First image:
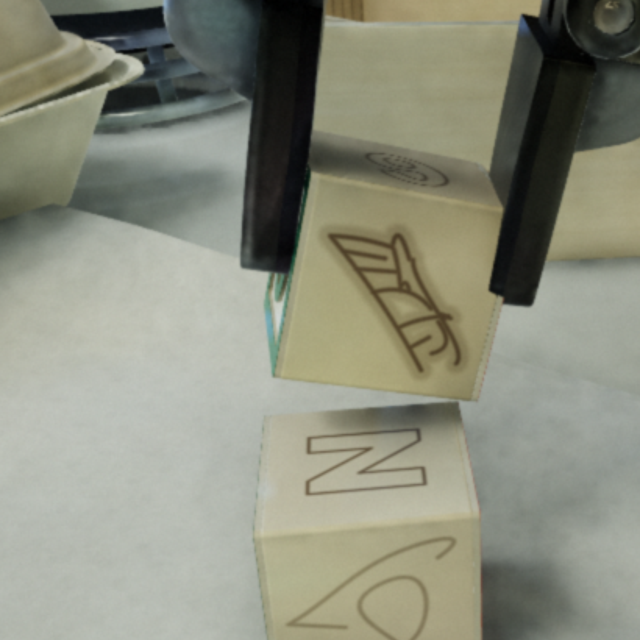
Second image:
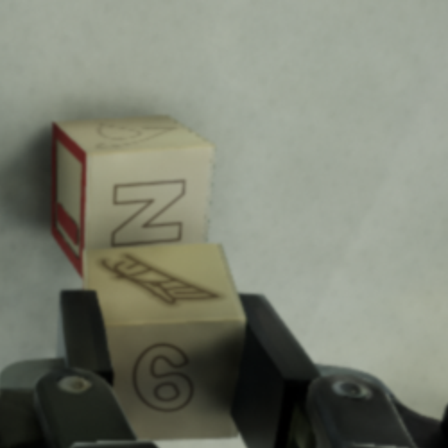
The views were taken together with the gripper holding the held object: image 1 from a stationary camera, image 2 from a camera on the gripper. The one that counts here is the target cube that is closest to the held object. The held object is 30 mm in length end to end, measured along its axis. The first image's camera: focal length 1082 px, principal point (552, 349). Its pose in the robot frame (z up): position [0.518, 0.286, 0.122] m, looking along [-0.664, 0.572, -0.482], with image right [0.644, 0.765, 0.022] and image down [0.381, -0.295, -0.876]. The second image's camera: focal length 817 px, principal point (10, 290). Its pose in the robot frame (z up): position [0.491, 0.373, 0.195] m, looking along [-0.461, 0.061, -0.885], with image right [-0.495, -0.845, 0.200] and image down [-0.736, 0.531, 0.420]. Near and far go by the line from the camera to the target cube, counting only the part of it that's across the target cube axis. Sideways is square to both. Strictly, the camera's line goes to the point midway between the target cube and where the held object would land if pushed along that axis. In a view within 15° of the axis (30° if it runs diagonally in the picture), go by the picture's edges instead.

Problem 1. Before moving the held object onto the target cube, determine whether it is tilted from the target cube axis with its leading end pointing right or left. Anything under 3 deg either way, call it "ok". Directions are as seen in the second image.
Right

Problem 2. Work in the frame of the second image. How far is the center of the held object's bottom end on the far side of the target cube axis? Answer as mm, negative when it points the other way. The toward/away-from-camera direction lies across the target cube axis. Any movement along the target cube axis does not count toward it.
13.3

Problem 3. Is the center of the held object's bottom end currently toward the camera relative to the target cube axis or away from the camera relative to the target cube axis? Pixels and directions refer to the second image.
Away

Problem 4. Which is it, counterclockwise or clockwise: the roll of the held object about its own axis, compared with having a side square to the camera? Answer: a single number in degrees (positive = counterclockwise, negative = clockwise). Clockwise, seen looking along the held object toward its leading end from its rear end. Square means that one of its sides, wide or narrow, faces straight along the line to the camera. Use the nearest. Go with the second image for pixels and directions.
-8

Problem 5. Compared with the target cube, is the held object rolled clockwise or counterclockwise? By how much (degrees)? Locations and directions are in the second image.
Counterclockwise, 5 deg

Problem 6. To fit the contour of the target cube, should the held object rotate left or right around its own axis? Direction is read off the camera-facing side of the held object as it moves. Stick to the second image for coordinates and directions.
Right

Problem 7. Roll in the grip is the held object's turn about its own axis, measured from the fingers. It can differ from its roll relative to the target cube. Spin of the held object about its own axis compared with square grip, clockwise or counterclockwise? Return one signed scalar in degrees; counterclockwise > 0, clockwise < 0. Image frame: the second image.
7

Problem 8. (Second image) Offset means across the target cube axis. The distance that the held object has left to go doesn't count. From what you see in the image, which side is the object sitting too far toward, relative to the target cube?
The left

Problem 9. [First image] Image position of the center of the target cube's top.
(365, 460)

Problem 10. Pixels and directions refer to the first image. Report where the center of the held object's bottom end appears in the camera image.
(365, 351)

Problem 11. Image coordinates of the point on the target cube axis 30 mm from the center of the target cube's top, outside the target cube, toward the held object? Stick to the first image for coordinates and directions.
(351, 269)

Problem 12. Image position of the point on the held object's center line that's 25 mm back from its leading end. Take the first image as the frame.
(398, 197)

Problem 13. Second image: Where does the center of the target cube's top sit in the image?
(148, 213)

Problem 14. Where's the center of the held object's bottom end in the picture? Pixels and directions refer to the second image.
(150, 302)

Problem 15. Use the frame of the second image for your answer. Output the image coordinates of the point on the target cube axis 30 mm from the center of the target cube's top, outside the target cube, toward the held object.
(202, 266)

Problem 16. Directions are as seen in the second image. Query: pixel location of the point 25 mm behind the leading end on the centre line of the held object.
(161, 370)

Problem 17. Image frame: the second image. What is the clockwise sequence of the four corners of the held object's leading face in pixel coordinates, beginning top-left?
(81, 248), (220, 241), (214, 353), (87, 358)

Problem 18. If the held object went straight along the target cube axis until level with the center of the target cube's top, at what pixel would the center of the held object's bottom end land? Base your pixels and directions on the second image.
(139, 288)

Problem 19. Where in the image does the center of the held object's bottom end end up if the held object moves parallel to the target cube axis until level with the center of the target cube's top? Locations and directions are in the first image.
(368, 393)
